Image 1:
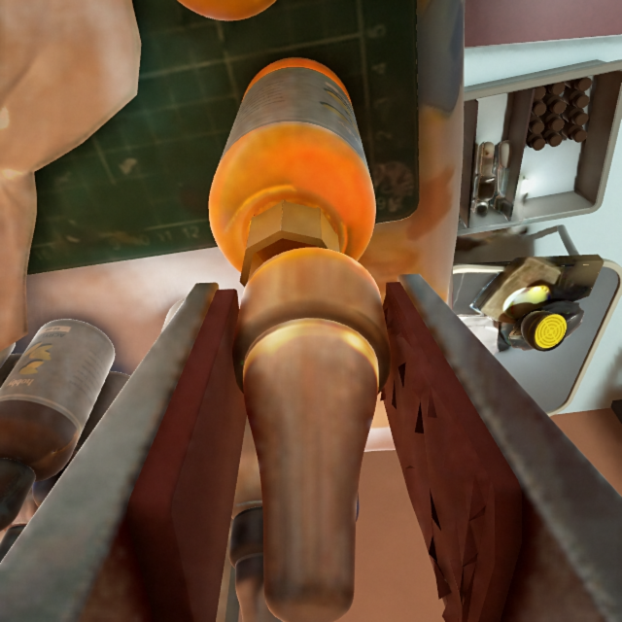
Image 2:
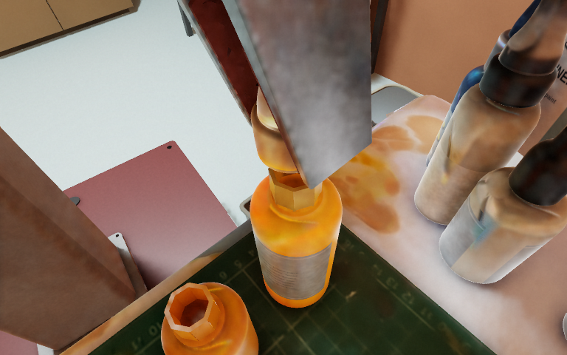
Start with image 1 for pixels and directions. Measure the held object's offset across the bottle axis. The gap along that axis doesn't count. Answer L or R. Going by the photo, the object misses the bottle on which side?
R
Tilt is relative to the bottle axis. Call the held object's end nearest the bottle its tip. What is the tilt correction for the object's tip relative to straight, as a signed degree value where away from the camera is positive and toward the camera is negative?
-4.3°
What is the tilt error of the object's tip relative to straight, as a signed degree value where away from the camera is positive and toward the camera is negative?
+4.3°
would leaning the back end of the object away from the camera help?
yes
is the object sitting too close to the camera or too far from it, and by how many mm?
too far from the camera, 1.4 mm
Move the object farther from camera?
No
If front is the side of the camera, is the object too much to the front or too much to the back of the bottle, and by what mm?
Too much to the back, 1.4 mm.
